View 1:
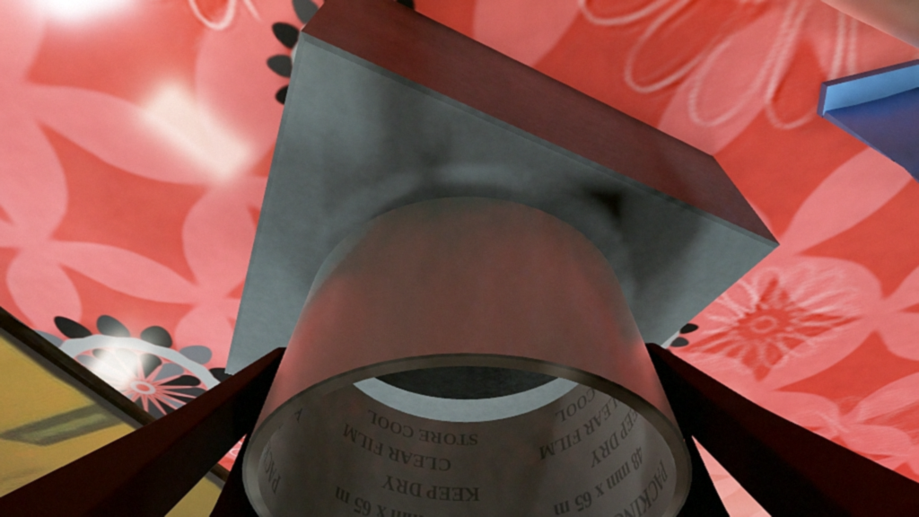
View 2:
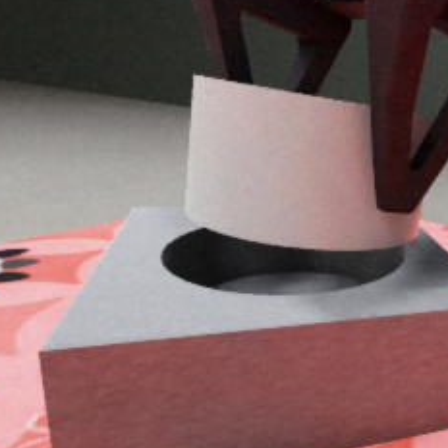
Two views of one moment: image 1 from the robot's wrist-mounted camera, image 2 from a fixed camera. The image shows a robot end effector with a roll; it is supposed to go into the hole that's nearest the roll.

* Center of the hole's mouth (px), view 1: (465, 320)
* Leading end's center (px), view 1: (465, 333)
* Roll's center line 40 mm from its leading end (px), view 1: (466, 477)
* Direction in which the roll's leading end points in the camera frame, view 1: [0.01, -0.59, 0.81]
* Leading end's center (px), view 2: (309, 217)
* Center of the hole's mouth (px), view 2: (292, 248)
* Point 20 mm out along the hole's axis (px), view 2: (293, 196)
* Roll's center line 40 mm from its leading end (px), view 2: (322, 111)
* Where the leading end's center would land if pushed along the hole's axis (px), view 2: (309, 244)
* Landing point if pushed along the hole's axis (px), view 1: (465, 303)
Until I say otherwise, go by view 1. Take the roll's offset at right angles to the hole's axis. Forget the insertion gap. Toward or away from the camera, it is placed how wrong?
Too much toward the camera
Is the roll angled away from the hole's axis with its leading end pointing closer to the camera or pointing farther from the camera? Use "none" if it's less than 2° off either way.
Farther
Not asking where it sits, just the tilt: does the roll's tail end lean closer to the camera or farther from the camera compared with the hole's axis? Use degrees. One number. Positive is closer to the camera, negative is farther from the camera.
6
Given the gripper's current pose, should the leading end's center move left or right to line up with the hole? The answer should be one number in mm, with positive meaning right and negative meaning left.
0.0
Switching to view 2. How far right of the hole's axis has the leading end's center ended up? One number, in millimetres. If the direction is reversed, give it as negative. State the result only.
5.9
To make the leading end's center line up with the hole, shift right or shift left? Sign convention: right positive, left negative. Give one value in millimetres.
-5.9
